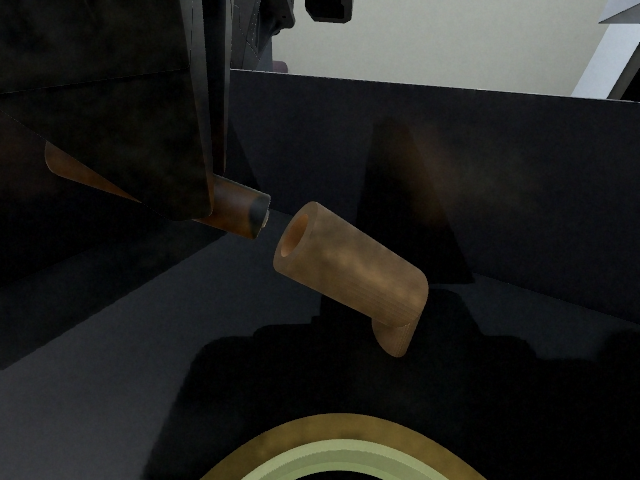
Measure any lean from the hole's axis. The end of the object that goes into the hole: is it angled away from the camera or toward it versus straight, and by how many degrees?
Toward the camera, 6°

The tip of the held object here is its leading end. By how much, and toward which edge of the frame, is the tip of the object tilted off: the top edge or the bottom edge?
10° toward the top edge

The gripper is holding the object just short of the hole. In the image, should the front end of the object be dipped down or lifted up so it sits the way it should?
down

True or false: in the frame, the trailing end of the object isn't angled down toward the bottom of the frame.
False
